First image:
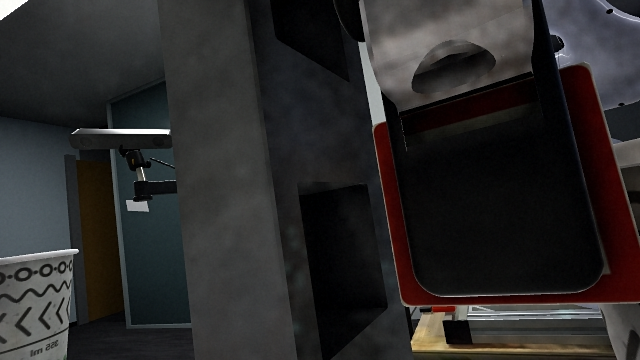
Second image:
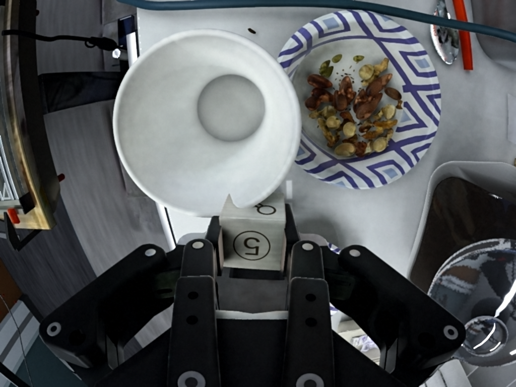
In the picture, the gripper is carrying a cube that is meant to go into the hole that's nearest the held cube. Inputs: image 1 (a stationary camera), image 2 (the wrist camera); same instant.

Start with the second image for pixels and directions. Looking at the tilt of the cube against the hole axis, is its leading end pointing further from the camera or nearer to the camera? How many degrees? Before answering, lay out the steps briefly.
If it were straight, the cube would be seen about 52° from end-on
It's seen about 51° from end-on
Its rear end leans 52 - 51 = 1° nearer to the camera, so its leading end points further from the camera
So: Further, 1°

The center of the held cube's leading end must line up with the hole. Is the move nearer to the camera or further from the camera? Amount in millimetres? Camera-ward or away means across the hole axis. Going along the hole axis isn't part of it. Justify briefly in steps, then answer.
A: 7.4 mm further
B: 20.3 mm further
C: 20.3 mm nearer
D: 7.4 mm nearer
The second image: leading end at (253, 251), hole at (257, 261)
The first image: leading end at (410, 211), hole at (349, 254)
Let g be the gap along the axis, d the offset away from the second image's camera, and s the offset to the right in the second image
s ≈ -2.5 mm
In the second image it looks 5.7 mm out along the axis: 0.76 g + 0.65 d + 0.01 s = 5.7
In the first image it looks -7.6 mm across the axis (down is positive): 0.99 d + 0.12 s = -7.6
Solving: g = 13.8 mm, d = -7.4 mm
So: A

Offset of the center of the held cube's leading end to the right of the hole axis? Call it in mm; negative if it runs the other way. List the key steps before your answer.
Leading end at (253, 251), hole at (257, 261)
Gap along the axis ≈ 13.8 mm
Pushed straight in, it lands at (252, 269)
Its miss has a component of 4.2 px to the left
Scale that way ≈ 1.66 px/mm
Offset = 4.2 / 1.66 = 2.5 mm
So: -2.5

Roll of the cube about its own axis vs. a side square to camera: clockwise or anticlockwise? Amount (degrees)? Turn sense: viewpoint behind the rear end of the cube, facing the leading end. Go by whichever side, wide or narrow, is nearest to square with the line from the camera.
Clockwise, 4°

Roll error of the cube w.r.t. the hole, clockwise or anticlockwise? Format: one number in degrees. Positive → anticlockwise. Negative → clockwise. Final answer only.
-3

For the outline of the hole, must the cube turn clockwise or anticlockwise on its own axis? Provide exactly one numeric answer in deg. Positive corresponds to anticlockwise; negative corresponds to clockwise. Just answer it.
3

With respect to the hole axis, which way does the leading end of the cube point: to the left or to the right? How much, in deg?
Right, 1°
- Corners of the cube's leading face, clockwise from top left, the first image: (369, 124), (416, 150), (439, 274), (400, 308)
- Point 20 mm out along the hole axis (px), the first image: (446, 246)
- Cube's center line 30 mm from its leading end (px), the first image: (594, 182)
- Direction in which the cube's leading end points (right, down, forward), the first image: [-0.85, 0.20, 0.49]
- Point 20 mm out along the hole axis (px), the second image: (258, 235)
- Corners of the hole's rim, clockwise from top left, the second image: (234, 244), (281, 247), (284, 280), (228, 277)
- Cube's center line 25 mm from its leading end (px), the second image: (254, 212)
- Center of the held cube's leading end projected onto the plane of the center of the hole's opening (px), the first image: (349, 219)
